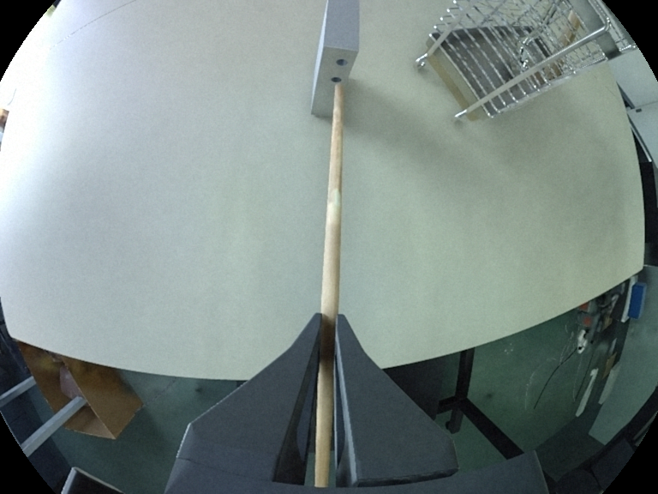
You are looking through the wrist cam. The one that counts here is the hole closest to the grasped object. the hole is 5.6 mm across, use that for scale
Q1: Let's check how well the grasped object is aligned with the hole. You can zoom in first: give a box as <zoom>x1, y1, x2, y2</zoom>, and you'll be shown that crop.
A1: <zoom>290, 50, 390, 150</zoom>
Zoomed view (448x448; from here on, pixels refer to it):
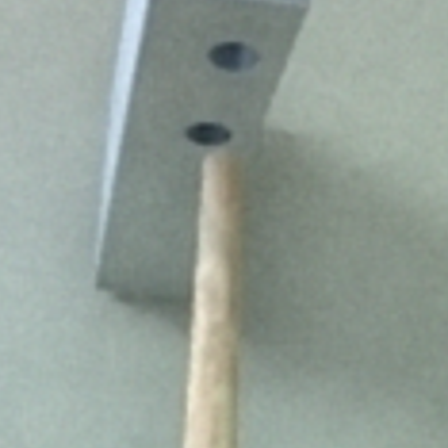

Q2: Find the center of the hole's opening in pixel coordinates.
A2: (208, 134)

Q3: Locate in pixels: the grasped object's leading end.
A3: (222, 160)

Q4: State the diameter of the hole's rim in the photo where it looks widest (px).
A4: 47

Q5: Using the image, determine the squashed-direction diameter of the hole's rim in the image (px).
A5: 25

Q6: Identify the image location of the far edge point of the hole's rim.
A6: (207, 146)

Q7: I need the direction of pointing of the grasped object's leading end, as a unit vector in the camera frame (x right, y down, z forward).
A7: [0.04, -1.00, 0.05]

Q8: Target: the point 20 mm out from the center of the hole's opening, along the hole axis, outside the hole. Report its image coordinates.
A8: (200, 271)

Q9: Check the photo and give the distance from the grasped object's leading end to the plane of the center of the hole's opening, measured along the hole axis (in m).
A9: 0.005

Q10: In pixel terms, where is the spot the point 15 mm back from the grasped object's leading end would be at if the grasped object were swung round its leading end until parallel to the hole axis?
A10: (216, 266)

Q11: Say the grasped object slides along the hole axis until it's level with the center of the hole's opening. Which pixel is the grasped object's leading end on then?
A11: (224, 126)

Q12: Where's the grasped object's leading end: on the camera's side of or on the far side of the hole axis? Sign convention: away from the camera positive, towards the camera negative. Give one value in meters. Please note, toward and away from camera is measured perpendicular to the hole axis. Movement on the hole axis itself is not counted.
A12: -0.002

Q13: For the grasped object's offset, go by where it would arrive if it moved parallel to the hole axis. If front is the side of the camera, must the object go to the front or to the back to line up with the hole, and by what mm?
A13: To the back, 2 mm.

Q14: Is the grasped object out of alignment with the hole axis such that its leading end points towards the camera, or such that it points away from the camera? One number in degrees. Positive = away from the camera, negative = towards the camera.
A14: +6

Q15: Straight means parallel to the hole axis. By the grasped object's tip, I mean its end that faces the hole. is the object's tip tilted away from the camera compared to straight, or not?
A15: yes
